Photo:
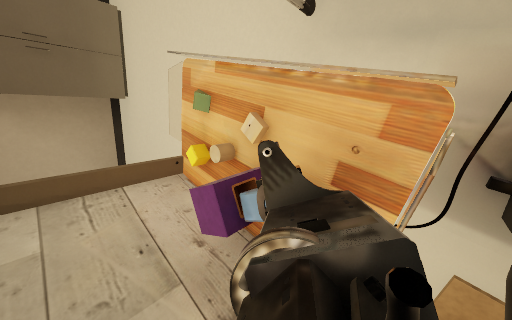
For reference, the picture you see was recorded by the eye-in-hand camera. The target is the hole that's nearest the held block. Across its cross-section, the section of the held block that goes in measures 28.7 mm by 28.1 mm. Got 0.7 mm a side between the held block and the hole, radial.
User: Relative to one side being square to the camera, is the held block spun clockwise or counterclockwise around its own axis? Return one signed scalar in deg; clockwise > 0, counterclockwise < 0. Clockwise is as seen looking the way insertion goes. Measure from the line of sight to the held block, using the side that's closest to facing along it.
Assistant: -12
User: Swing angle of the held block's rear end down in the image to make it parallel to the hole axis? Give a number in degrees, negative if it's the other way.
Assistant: 0
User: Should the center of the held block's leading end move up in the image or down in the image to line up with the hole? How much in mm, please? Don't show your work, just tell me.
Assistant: up, 7.5 mm
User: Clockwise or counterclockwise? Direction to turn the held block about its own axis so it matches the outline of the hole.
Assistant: counterclockwise
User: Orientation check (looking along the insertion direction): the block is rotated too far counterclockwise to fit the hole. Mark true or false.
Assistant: False
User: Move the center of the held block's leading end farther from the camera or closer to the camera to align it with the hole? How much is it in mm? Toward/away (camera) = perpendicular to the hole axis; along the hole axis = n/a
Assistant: closer, 1.7 mm
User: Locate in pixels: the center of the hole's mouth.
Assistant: (248, 196)
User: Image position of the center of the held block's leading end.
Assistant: (250, 204)
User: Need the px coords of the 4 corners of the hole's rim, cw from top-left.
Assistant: (233, 187), (254, 179), (262, 205), (241, 216)
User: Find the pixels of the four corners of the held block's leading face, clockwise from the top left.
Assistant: (238, 193), (257, 187), (262, 213), (244, 222)
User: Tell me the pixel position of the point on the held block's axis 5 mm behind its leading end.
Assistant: (254, 203)
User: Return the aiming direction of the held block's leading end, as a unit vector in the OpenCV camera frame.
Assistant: [-0.72, 0.20, 0.66]
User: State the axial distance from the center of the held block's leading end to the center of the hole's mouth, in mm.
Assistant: 1.1 mm
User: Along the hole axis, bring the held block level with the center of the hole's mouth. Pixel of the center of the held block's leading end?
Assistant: (250, 204)
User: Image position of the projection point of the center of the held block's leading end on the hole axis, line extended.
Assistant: (249, 196)
